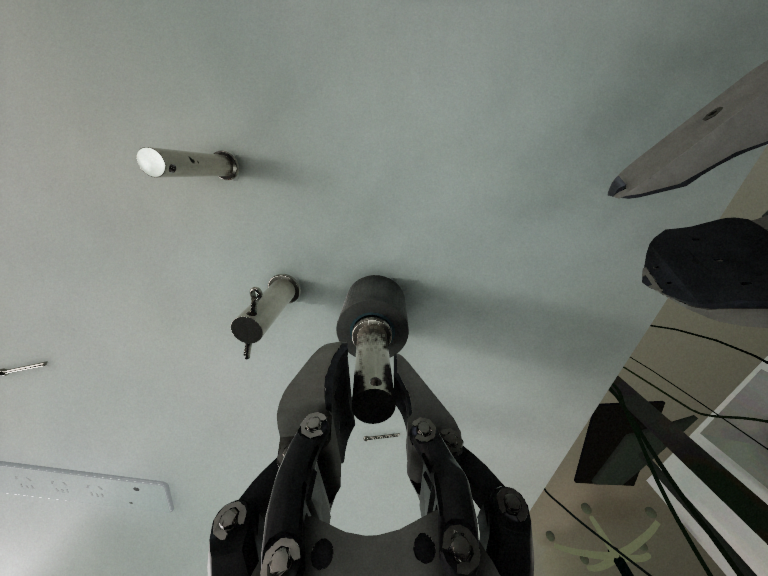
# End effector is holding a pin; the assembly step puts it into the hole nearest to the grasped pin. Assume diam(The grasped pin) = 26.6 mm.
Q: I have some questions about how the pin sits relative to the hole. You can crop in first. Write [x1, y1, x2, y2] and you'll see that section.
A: [310, 320, 470, 480]
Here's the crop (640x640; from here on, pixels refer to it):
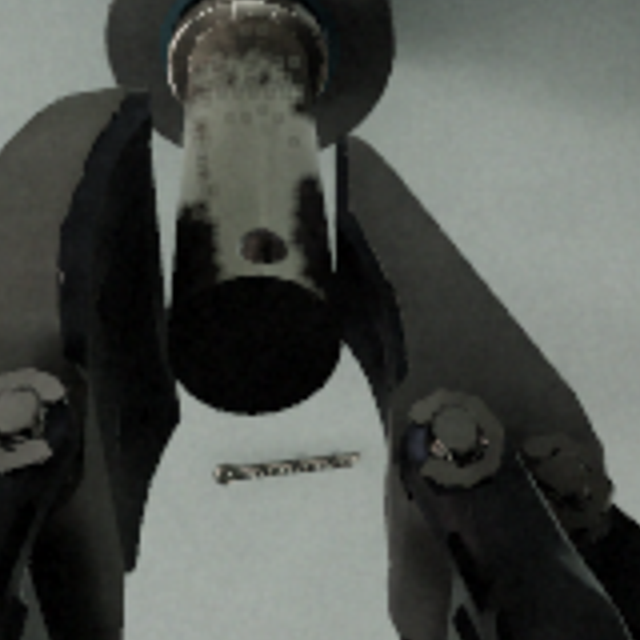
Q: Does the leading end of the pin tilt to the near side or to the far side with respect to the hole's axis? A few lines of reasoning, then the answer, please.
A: Leading end at (247, 58)
50 mm back along its center line: (252, 258)
If it were straight, that would be at (222, 283)
The difference has a component of 25.8 px to the near side
At about 6.22 px/mm, that's 25.8 / 6.22 = 4.1 mm
Its back end leans asin(4.1 / 50) = 5° that way, so its leading end points to the far side
Answer: Far side
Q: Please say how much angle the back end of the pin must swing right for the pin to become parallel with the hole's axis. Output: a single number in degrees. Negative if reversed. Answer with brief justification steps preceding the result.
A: Leading end at (247, 58)
50 mm back along its center line: (252, 258)
If it were straight, that would be at (222, 283)
The difference has a component of 26.9 px right
At about 8.1 px/mm, that's 26.9 / 8.1 = 3.3 mm
Its back end leans asin(3.3 / 50) = 4° that way, so its leading end points left
Answer: -4
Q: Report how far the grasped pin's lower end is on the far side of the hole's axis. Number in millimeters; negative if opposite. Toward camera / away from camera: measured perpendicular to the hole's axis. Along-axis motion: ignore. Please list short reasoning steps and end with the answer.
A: Leading end at (247, 58), hole at (249, 49)
Gap along the axis ≈ 5.5 mm
Pushed straight in, it lands at (249, 40)
Its miss has a component of 8.7 px to the near side
Scale that way ≈ 4.95 px/mm
Offset = 8.7 / 4.95 = 1.8 mm
Answer: -1.8
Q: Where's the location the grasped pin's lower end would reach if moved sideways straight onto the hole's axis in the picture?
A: (247, 67)
